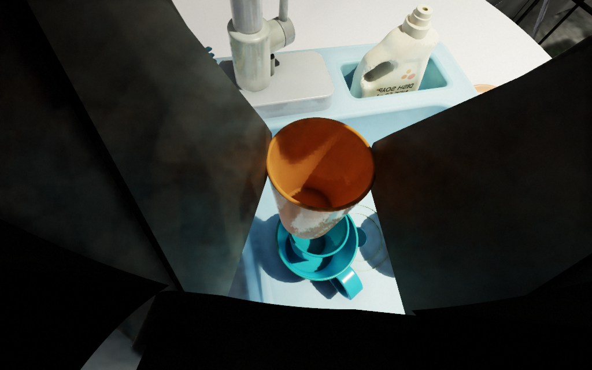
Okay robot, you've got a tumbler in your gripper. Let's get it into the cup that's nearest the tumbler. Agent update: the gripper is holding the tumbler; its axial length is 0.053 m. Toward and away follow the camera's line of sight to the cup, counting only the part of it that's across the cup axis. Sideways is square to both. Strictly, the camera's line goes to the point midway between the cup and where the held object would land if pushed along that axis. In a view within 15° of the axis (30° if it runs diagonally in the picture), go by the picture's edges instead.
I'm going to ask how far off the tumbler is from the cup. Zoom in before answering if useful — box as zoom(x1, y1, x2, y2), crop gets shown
zoom(190, 110, 370, 290)
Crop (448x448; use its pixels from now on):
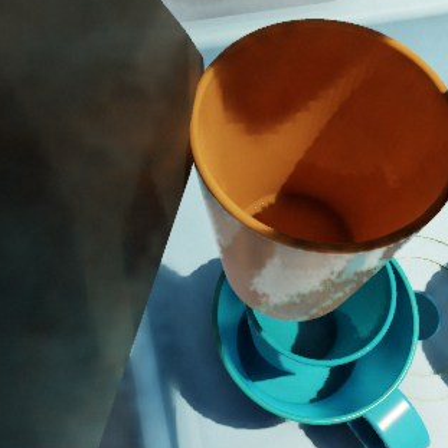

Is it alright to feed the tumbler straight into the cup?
Not yet. Swing the tumbler's rear end 3° right and 3° towards the camera, pivoting on its leading end. Move the tumbler 9.6 mm right and 6.4 mm away from the camera. Then push it straight in.

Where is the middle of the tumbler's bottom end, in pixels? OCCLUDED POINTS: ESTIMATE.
(290, 255)

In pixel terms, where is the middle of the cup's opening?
(320, 286)

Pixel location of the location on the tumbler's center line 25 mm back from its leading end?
(304, 205)

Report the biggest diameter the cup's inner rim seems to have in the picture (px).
146

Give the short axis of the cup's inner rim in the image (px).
136

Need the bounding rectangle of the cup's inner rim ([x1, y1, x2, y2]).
[249, 219, 391, 359]

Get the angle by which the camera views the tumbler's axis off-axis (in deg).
23

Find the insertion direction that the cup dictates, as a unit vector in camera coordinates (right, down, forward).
[-0.08, 0.40, 0.91]

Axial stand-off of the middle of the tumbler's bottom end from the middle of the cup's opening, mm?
29.4 mm
